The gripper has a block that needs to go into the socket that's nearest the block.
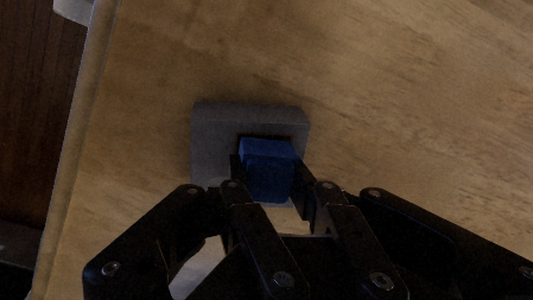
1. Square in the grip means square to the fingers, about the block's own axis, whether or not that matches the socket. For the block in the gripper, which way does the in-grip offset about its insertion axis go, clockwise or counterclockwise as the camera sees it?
clockwise

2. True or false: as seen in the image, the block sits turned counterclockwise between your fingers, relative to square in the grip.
False

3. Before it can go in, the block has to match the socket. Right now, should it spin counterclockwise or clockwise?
counterclockwise

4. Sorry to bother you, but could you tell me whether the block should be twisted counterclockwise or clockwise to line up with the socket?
Counterclockwise

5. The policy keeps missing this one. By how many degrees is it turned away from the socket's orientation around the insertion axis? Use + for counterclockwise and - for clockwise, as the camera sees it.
-4°
